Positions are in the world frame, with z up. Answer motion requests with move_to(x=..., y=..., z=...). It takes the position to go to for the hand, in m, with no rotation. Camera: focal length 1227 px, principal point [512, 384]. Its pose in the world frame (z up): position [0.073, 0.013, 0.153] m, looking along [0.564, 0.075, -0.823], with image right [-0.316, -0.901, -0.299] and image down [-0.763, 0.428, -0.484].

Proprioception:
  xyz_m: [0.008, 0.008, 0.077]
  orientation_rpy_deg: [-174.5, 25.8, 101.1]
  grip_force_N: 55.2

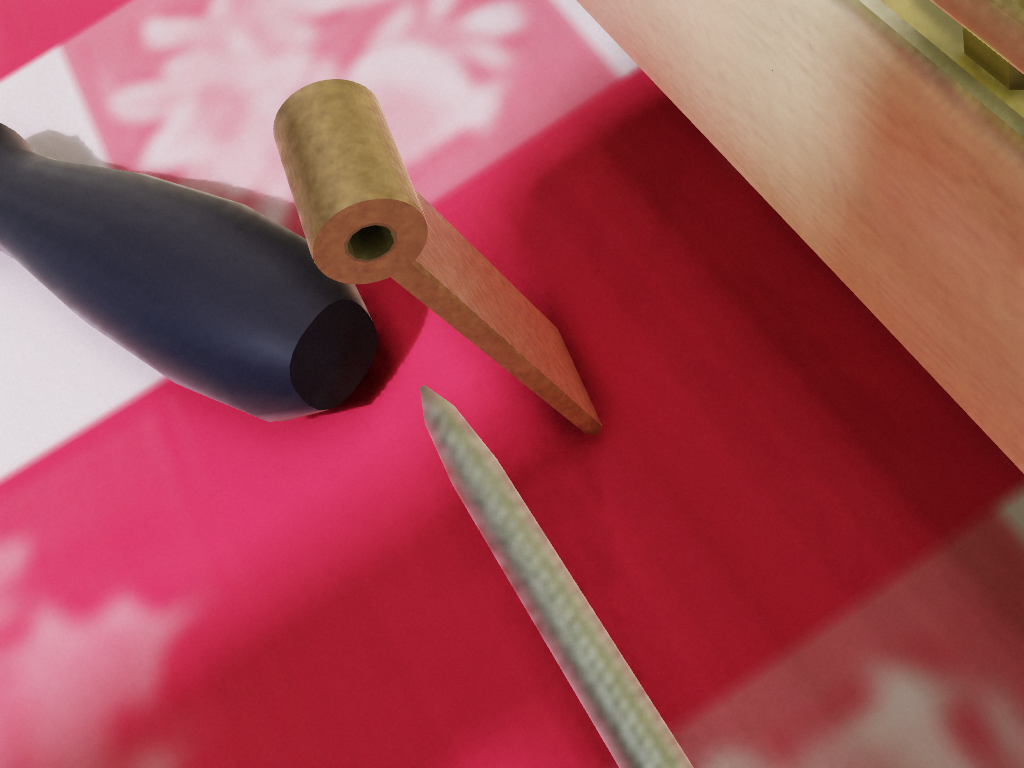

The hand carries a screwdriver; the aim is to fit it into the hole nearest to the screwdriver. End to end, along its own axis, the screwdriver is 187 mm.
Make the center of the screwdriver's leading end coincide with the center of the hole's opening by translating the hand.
move_to(x=0.029, y=0.008, z=0.075)

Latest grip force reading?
55.2 N

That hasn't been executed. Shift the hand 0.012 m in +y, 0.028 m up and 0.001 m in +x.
move_to(x=0.009, y=0.020, z=0.105)
